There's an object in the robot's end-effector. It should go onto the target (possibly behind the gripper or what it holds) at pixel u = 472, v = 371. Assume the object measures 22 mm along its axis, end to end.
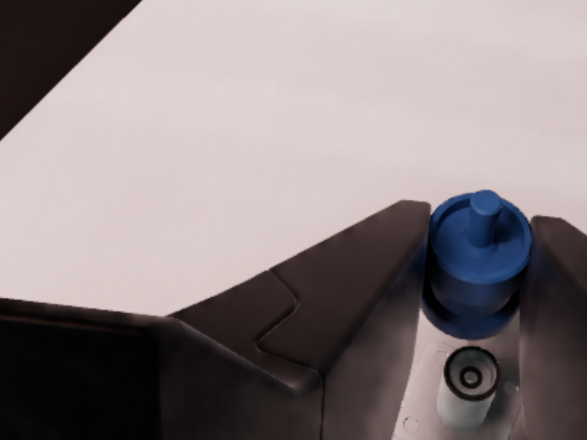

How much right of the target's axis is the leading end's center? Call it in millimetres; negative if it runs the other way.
-3.6

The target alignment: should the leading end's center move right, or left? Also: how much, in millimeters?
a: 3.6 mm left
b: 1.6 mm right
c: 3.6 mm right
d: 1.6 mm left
c

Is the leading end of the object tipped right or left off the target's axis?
right

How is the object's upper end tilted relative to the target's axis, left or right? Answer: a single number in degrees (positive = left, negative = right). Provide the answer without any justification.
+2

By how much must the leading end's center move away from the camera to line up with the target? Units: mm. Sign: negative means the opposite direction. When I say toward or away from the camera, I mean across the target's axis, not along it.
-6.1

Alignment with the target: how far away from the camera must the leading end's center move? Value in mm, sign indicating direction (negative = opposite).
-6.1

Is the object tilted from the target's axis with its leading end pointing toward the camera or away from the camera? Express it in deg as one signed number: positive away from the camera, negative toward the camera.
-2

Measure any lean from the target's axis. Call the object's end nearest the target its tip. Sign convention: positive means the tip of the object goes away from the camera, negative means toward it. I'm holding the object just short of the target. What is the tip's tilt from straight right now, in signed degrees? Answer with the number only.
-2
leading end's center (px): [469, 293]
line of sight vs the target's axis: 22°
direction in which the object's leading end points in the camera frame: [-0.05, 0.60, 0.80]
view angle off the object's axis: 29°
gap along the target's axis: 11.5 mm
